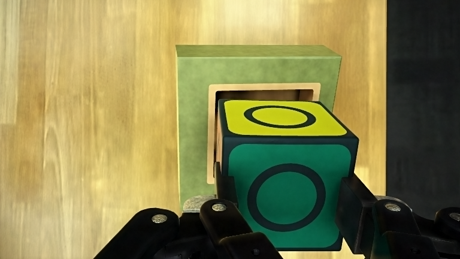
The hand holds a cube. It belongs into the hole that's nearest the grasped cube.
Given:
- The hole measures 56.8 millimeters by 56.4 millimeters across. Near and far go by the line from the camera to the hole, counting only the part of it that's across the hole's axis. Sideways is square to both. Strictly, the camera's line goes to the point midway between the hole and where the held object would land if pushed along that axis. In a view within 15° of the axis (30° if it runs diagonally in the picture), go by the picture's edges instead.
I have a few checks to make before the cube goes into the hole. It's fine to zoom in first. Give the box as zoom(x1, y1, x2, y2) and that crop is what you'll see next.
zoom(140, 40, 350, 250)
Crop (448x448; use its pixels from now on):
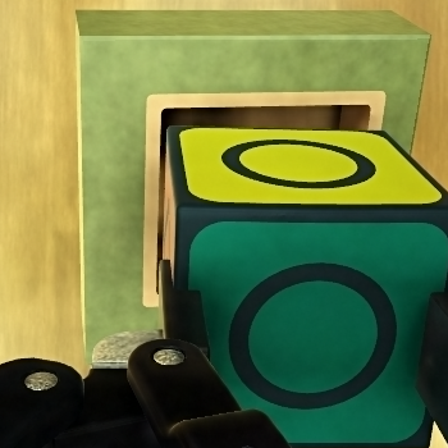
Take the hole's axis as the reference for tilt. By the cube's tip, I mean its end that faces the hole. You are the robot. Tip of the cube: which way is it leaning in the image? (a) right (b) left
a
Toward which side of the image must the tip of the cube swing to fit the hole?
Left
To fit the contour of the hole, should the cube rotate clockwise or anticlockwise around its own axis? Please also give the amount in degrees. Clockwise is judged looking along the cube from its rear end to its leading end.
Anticlockwise, 0.5°
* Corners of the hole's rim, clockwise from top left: (160, 108), (372, 104), (346, 284), (155, 295)
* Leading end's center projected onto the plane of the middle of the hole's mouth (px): (252, 195)
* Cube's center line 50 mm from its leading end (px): (307, 326)
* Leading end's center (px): (270, 228)
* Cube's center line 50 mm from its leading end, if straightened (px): (333, 347)
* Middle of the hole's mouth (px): (260, 203)
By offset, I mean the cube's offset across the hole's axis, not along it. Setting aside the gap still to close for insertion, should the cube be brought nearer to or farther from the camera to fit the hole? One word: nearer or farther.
farther
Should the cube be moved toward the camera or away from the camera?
away from the camera
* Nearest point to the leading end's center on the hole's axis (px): (278, 236)
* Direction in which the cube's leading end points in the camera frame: [-0.06, -0.34, 0.94]
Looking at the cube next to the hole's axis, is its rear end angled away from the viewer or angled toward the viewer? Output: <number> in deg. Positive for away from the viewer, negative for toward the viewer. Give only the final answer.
-8.4
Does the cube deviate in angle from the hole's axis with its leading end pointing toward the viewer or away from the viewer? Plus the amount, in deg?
Away, 8.4°
